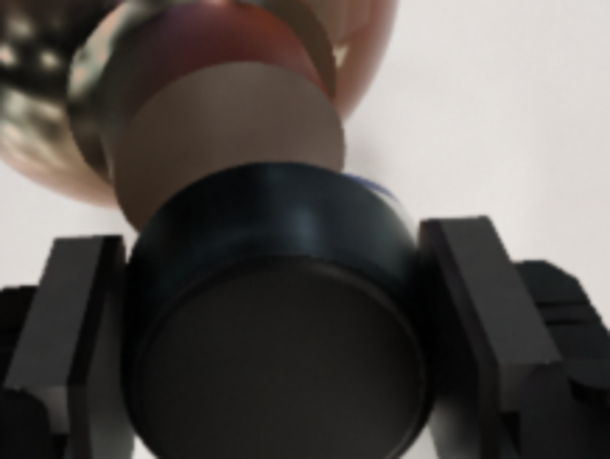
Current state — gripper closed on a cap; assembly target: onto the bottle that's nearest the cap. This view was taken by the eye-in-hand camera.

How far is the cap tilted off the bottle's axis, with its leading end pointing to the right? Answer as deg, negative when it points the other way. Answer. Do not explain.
9

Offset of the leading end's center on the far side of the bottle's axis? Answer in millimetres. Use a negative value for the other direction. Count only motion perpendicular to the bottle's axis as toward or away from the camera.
9.3

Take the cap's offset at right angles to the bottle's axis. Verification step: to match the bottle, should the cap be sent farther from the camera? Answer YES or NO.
NO

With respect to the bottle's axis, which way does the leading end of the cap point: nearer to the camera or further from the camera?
Further

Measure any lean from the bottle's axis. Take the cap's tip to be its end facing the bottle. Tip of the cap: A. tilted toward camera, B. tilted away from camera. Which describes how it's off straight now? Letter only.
B

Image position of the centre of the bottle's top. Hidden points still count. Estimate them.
(230, 165)

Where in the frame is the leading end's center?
(273, 290)

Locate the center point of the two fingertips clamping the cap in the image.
(277, 341)

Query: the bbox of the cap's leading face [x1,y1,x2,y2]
[123, 159, 421, 410]

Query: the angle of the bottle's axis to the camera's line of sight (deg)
35°

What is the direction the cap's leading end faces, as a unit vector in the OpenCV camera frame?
[-0.01, -0.43, 0.90]

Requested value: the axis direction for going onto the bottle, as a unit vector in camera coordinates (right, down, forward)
[-0.20, -0.49, 0.85]

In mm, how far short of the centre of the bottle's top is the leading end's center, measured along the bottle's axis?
10.1 mm

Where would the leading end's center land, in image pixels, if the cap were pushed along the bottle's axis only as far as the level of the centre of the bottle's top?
(251, 233)

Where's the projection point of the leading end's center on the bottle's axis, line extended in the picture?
(252, 221)

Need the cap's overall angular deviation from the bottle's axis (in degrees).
12°
